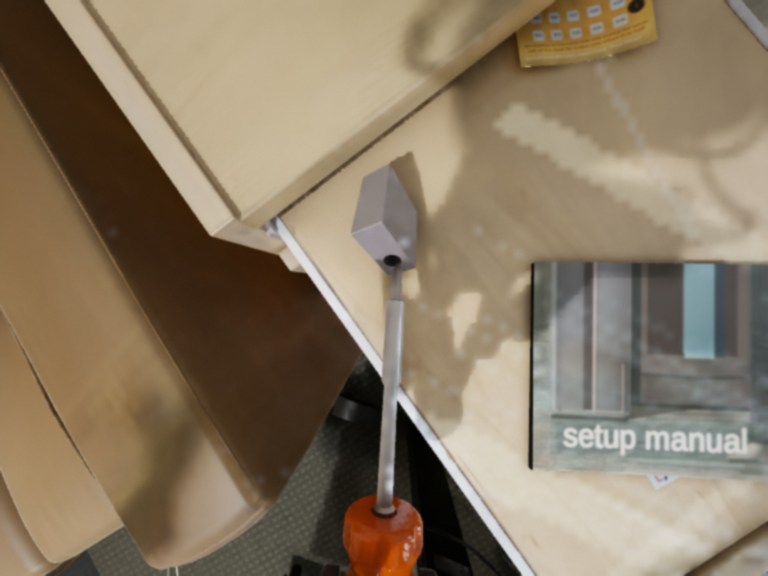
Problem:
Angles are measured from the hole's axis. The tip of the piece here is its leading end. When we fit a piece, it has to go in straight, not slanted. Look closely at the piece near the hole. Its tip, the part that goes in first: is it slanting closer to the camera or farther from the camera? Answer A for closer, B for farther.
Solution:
A
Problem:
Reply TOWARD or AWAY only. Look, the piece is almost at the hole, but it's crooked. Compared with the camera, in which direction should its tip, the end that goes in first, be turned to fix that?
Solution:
AWAY
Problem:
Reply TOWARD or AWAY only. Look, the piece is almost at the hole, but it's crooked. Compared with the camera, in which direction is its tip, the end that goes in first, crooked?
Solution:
TOWARD
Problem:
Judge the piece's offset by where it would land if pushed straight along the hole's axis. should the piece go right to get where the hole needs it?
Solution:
no
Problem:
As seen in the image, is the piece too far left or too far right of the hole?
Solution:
Too far right
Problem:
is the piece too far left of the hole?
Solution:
no
